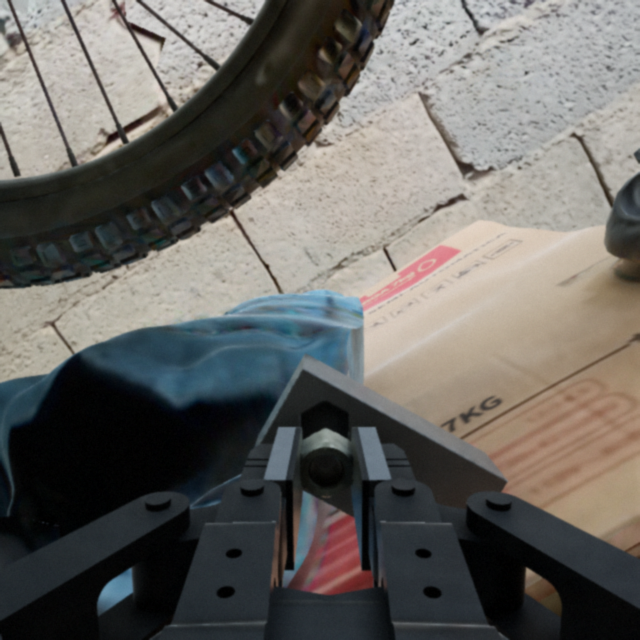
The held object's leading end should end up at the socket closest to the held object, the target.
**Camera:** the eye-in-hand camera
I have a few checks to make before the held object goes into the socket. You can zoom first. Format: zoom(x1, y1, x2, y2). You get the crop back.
zoom(250, 350, 400, 500)
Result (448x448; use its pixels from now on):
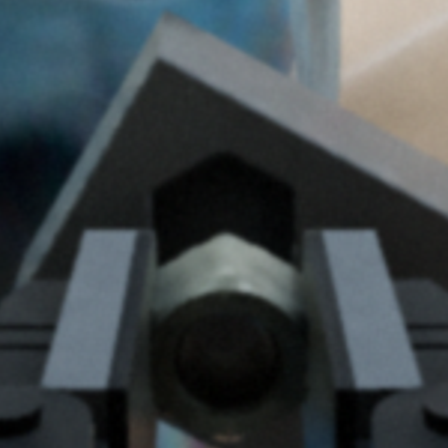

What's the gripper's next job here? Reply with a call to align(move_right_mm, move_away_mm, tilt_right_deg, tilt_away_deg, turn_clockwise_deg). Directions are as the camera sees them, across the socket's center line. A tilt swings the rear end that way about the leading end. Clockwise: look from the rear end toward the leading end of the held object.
align(-0.2, 1.9, 0, -4, 0)
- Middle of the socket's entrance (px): (222, 232)
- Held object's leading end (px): (226, 310)
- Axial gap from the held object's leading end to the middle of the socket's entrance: 28 mm
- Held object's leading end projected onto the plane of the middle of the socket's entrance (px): (224, 216)
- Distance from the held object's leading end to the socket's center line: 2 mm
